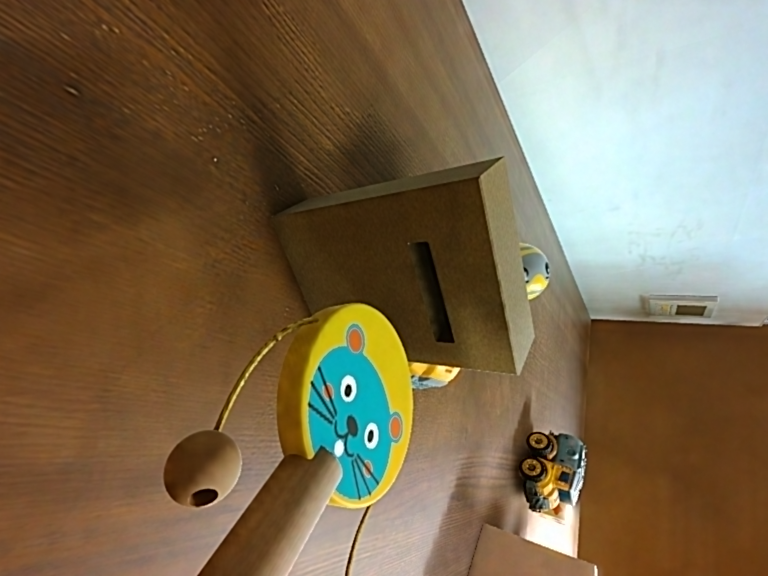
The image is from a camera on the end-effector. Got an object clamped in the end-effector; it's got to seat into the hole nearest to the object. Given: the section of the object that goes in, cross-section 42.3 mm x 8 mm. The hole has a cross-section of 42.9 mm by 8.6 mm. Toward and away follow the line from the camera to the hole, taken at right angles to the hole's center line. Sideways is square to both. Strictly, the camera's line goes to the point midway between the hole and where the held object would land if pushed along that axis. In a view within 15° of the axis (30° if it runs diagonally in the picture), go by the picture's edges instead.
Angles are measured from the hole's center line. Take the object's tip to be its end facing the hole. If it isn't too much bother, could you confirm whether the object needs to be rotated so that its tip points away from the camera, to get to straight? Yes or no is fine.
No
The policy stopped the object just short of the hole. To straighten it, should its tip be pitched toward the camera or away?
Its tip should be pitched toward the camera.
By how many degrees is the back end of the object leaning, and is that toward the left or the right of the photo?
5°, toward the right.
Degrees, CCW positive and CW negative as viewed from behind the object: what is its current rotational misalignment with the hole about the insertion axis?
5°
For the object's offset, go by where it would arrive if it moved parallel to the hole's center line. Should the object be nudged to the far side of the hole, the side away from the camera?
No
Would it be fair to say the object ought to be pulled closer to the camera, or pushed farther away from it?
pulled
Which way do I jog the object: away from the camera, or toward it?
toward
